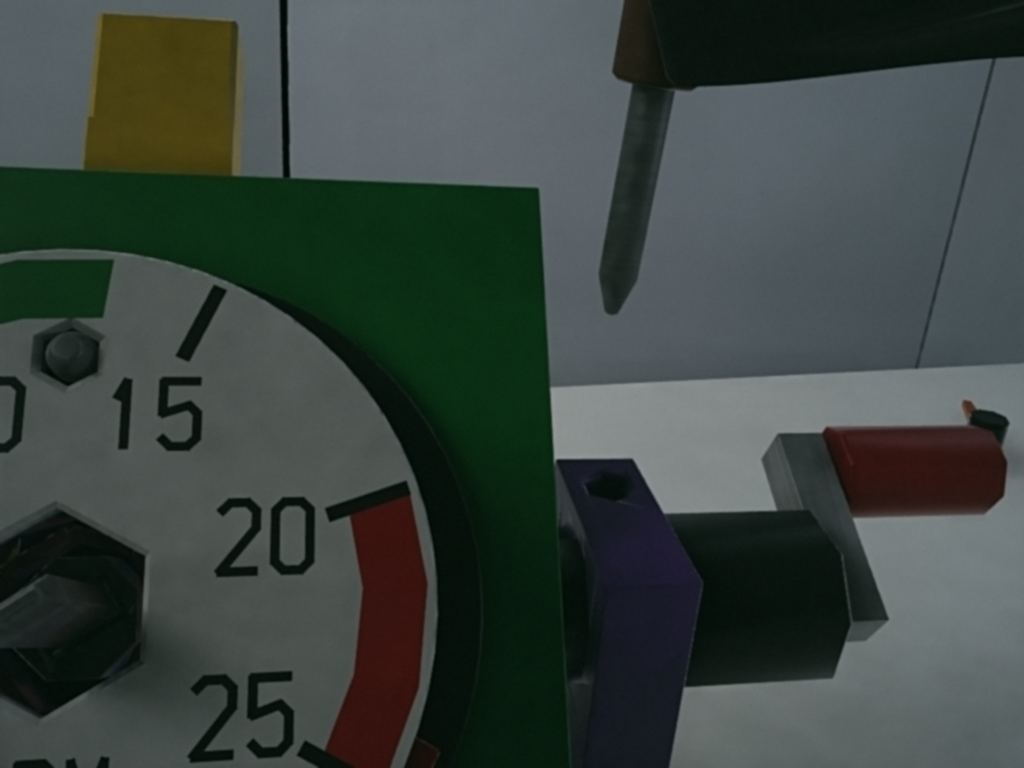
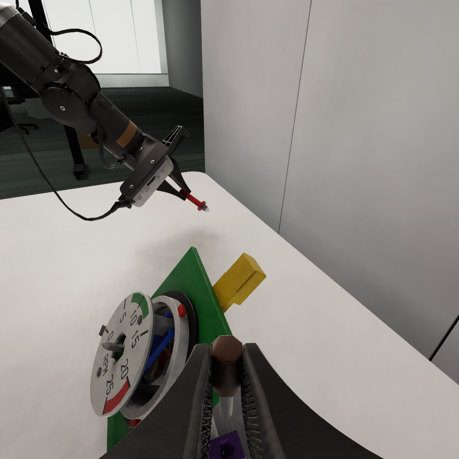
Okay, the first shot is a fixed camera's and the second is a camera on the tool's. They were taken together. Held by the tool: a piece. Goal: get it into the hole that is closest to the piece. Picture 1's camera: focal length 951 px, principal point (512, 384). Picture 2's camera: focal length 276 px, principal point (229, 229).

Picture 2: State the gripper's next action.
Tilt the piece's back end 4 deg to the far side, pivoting on its lower end. Shift the piece 0.28 cm to the near side. Then guide it straight in.
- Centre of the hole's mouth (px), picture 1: (608, 485)
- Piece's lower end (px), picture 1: (611, 313)
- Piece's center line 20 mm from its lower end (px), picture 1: (635, 184)
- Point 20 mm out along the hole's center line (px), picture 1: (622, 373)
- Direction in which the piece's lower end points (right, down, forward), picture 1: [-0.13, 0.90, 0.41]
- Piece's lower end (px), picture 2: (225, 416)
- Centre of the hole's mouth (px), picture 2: (225, 449)
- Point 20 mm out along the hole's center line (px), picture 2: (225, 432)
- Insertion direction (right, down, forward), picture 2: [-0.02, 0.85, 0.52]
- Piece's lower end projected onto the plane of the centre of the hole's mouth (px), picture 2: (225, 443)
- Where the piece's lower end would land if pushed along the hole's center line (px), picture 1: (591, 482)
